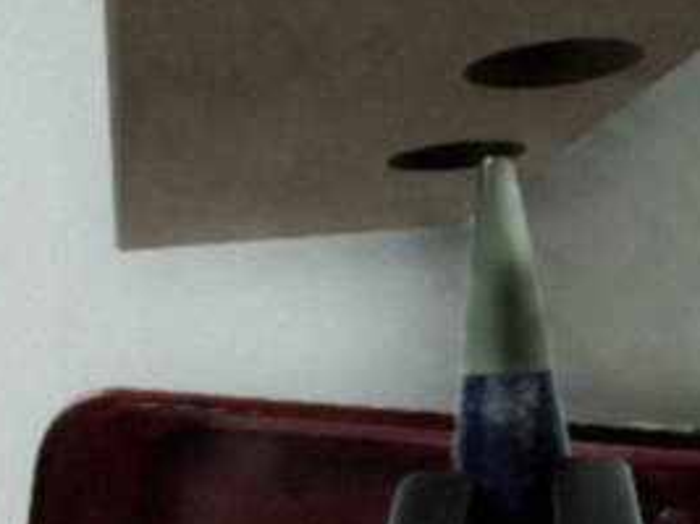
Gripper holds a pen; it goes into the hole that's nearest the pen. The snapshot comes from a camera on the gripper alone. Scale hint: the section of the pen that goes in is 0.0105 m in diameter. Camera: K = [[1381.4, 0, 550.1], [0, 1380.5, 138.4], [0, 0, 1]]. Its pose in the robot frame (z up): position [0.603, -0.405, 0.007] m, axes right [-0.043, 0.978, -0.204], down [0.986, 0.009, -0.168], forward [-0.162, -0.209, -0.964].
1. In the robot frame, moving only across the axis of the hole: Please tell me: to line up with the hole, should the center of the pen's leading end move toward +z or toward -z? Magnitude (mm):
+z, 3 mm

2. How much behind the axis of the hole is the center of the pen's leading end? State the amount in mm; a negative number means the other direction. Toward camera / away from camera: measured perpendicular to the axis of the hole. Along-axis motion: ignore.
4

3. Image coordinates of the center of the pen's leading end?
(495, 158)

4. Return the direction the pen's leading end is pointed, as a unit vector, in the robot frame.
[-0.99, -0.09, 0.07]

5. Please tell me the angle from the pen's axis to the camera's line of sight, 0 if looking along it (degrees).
84.0°

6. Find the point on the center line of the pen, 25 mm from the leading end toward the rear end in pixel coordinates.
(510, 440)

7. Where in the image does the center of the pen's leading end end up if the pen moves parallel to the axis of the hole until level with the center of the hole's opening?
(487, 85)

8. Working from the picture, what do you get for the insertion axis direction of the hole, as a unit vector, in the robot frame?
[-0.99, -0.17, 0.00]

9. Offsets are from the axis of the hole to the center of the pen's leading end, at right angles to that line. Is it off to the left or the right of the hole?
left

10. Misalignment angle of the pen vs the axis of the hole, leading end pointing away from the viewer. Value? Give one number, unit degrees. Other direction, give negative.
-4.6

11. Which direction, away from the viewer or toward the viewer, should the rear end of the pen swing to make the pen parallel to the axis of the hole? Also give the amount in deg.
toward, 4.6°

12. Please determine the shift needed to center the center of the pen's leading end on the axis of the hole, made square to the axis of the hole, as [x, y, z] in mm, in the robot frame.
[-1.2, 6.9, 3.1]

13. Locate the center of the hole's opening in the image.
(554, 65)

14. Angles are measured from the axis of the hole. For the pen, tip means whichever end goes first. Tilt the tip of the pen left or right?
Left

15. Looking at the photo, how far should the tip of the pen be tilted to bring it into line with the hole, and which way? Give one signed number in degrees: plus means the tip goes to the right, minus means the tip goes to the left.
-3.7°

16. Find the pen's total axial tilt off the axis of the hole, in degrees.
5.9°
